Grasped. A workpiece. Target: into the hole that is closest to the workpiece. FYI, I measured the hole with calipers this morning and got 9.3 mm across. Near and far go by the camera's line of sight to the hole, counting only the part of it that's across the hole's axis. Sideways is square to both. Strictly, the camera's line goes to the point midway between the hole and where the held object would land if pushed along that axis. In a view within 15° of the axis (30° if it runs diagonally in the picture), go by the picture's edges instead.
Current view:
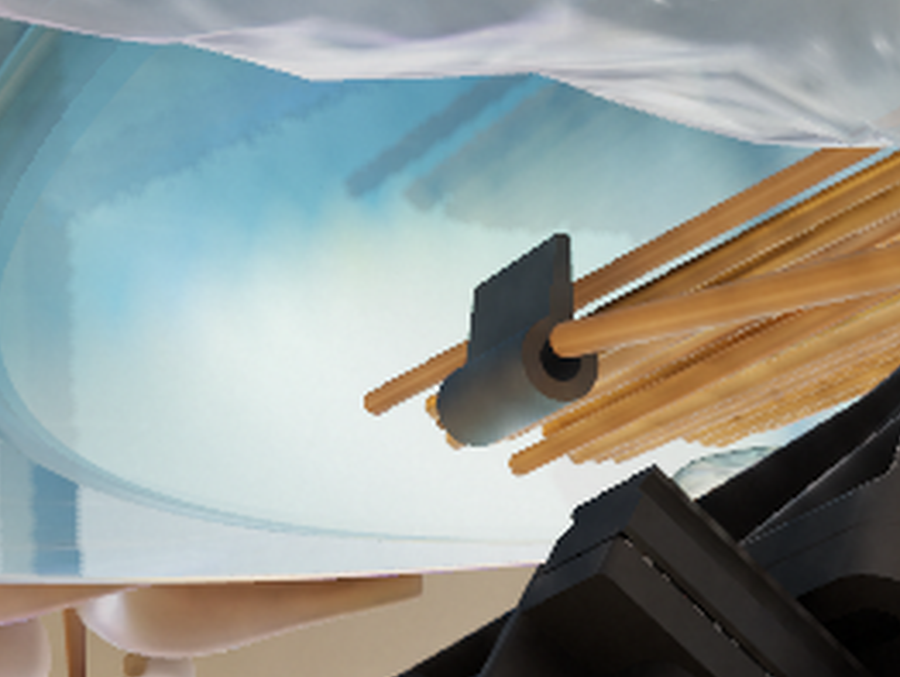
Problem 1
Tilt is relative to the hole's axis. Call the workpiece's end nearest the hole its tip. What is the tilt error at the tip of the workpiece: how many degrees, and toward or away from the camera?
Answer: 11° away from the camera
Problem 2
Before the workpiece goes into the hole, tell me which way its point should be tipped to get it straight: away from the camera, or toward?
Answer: Toward
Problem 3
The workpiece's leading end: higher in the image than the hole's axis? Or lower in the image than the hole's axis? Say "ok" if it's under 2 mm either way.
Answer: Higher
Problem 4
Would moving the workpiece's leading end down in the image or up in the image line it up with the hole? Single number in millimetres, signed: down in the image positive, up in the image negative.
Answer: 2.8
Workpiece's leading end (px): (566,339)
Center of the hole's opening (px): (560,358)
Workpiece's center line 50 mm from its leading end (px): (681,313)
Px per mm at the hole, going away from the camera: 4.2
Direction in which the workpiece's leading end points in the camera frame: [-0.51, 0.17, 0.84]
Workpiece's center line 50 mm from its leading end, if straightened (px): (704,261)
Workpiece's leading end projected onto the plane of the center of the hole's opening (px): (547,350)
